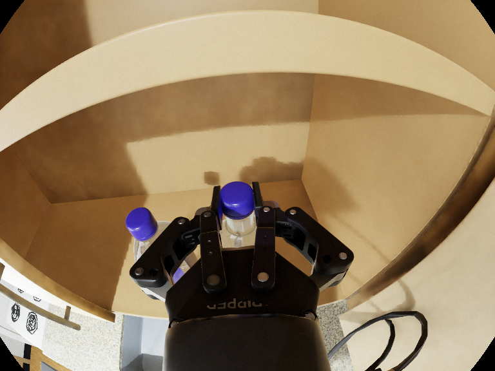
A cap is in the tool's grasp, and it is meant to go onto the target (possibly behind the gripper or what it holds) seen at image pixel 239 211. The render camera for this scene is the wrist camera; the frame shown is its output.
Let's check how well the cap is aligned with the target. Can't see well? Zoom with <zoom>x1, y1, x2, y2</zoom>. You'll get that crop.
<zoom>170, 160, 270, 260</zoom>
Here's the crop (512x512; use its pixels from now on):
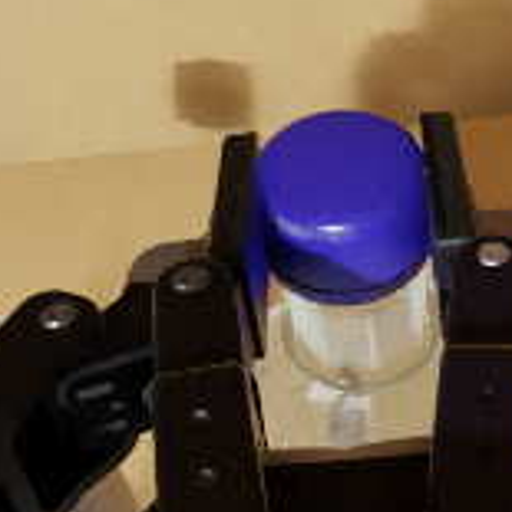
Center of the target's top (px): (354, 264)
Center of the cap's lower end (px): (347, 238)
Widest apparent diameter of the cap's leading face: 170 px
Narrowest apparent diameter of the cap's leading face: 127 px
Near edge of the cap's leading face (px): (356, 305)
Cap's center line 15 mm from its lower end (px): (340, 181)
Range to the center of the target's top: 18.3 cm
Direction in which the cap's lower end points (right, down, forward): [0.05, 0.73, 0.68]
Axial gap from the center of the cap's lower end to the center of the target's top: 1.9 mm
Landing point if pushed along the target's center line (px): (348, 245)

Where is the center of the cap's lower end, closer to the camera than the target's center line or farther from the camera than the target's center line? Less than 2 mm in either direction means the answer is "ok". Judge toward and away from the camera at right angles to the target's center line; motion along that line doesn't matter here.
Farther

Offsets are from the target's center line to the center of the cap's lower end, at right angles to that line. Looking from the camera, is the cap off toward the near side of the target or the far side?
Far side

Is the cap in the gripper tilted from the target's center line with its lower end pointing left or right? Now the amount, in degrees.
0°
